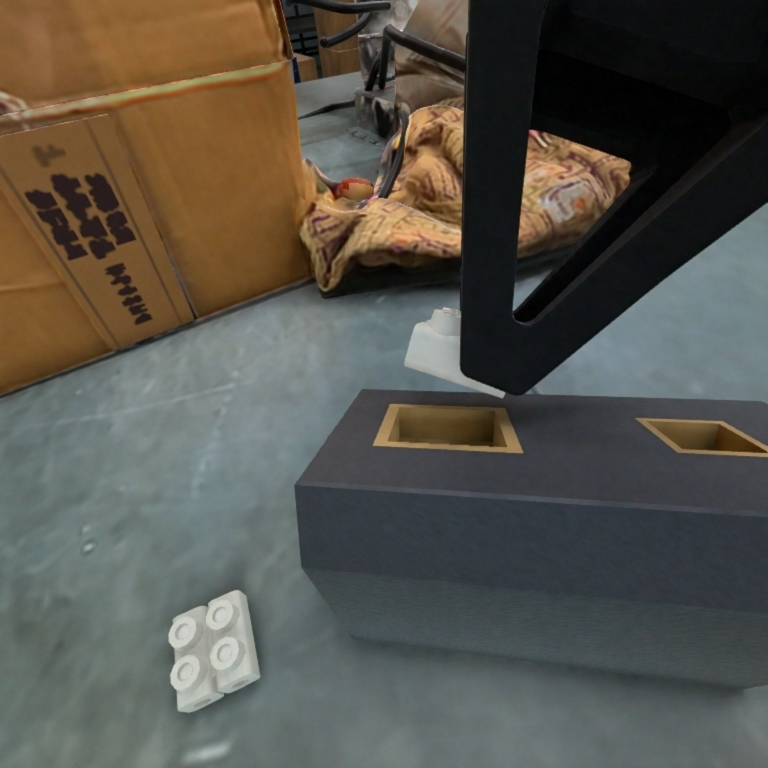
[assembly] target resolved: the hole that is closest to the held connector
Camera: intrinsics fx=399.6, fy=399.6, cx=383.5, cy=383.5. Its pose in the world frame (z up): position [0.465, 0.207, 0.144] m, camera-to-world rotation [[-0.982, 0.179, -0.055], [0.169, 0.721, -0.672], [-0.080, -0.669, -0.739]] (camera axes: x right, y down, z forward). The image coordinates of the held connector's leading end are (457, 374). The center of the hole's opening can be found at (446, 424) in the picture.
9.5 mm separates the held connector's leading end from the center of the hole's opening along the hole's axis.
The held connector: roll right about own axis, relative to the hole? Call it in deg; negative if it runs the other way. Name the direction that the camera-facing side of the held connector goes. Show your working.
Across its leading end, its midline runs from (413, 360) to (504, 390)
Matched to the hole, that would run from (412, 362) to (503, 387)
So it's rolled about 10° left
Answer: -10
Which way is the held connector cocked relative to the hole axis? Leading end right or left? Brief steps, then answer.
Leading end at (457, 374)
10 mm back along its center line: (469, 336)
If it were straight, that would be at (459, 335)
The difference has a component of 10.8 px right
At about 4.18 px/mm, that's 10.8 / 4.18 = 2.6 mm
Its rear end leans asin(2.6 / 10) = 15° that way, so its leading end points left
Answer: left
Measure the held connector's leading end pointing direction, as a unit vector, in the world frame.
[0.39, 0.42, -0.82]
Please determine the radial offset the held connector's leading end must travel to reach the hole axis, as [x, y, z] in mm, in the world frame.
[4.9, 7.5, 5.3]
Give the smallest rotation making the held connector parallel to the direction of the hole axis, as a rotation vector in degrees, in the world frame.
[3, 12, 8]
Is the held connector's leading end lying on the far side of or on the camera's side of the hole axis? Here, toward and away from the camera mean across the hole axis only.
far side
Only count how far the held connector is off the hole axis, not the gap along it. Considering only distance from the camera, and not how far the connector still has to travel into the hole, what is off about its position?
It is too far from the camera
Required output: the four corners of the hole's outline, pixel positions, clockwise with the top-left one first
(399, 407), (495, 410), (507, 447), (387, 441)
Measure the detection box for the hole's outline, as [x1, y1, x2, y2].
[387, 407, 507, 447]
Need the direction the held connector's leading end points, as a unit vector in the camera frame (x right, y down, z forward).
[-0.24, 0.92, 0.30]
